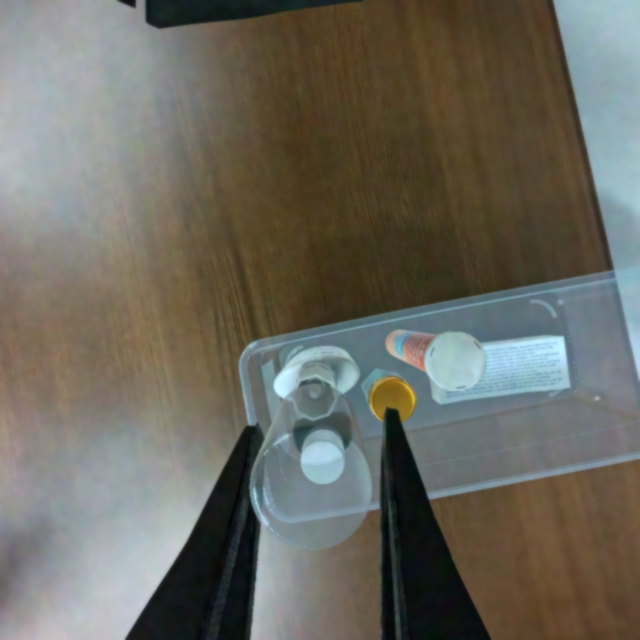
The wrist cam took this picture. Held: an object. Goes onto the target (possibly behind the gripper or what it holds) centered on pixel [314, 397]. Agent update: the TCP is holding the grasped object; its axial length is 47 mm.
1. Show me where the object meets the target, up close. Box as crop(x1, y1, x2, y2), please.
crop(200, 380, 380, 560)
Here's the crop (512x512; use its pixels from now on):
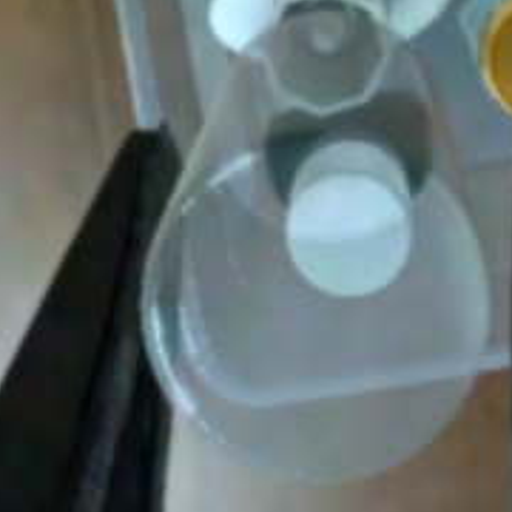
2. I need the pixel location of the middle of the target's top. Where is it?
(324, 49)
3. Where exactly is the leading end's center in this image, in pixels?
(329, 125)
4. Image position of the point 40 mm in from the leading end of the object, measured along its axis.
(318, 274)
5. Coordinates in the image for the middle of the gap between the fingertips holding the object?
(334, 161)
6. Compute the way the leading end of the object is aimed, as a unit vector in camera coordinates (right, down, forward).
[0.01, 0.00, 1.00]
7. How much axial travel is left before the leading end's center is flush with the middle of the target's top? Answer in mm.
Can't tell exactly when looking along the axis: roughly 42 to 61 mm. A side view would help.
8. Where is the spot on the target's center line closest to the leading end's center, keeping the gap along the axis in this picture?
(311, 144)
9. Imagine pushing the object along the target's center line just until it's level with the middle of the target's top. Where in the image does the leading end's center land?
(337, 36)
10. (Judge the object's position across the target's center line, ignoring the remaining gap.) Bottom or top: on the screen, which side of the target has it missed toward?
top
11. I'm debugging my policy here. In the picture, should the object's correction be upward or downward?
Downward
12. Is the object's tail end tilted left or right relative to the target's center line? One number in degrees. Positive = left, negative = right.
-0.2
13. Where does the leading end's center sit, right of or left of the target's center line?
Right
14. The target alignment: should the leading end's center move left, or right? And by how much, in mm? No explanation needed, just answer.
Left, 2.4 mm
